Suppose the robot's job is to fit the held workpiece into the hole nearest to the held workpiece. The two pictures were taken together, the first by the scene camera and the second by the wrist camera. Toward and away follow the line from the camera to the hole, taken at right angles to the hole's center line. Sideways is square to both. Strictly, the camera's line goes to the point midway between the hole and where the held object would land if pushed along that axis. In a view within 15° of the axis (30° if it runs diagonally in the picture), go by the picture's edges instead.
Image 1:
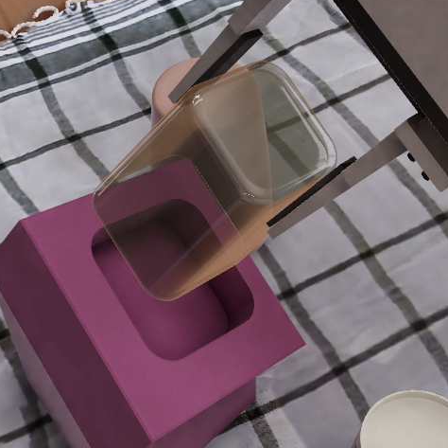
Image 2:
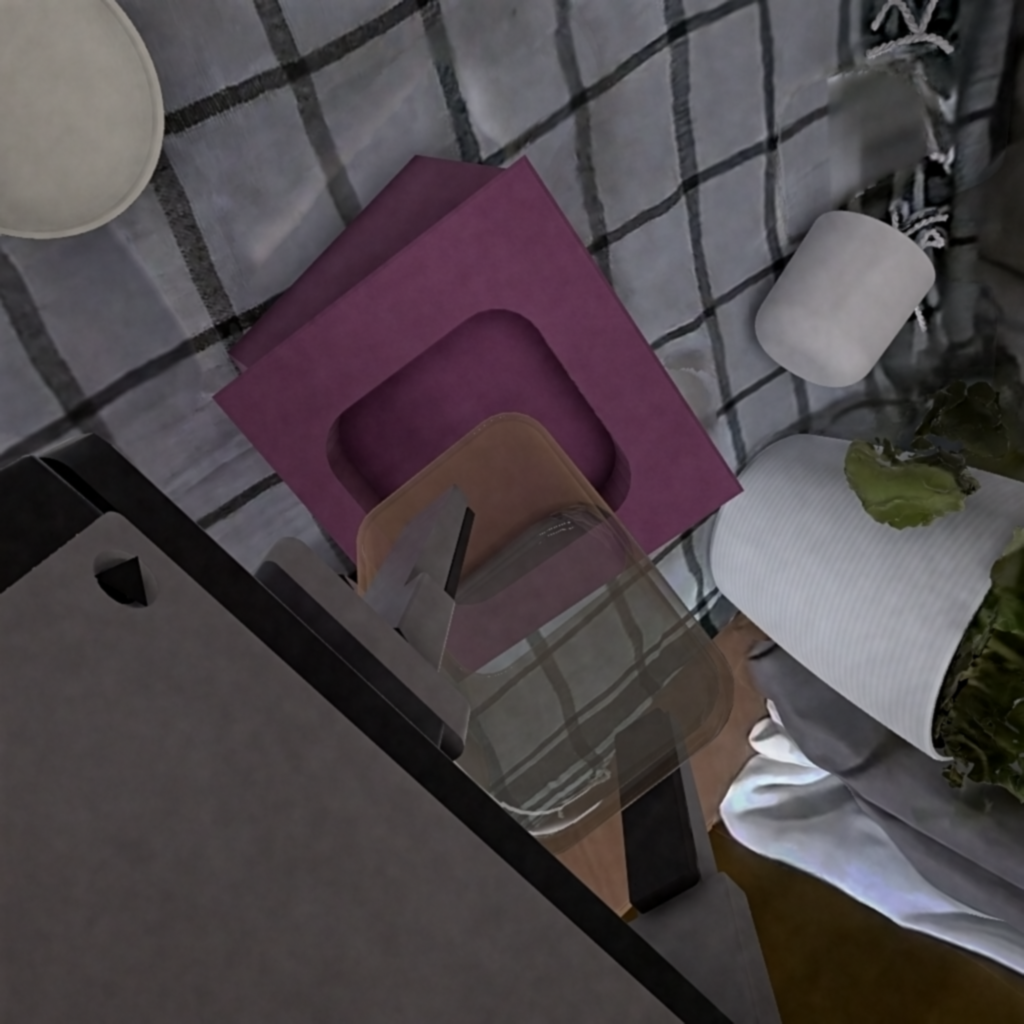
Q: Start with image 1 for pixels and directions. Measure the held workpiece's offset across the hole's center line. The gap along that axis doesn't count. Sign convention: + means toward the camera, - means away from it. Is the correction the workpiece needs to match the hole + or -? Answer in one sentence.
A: The correction is +.
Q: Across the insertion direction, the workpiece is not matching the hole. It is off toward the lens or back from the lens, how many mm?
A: Back from the lens, 16 mm.
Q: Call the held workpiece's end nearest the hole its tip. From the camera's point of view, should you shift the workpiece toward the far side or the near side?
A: The near side
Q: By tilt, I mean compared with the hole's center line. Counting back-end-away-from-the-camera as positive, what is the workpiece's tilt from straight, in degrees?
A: -6 degrees
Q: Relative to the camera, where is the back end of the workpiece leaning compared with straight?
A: Toward the camera
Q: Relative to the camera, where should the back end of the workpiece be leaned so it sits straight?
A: Away from the camera
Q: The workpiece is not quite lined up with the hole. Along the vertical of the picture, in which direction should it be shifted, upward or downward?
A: Downward
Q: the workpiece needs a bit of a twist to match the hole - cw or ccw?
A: cw
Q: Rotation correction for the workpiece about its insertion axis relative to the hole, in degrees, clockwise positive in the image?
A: +2
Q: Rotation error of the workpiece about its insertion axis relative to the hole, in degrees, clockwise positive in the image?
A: -2
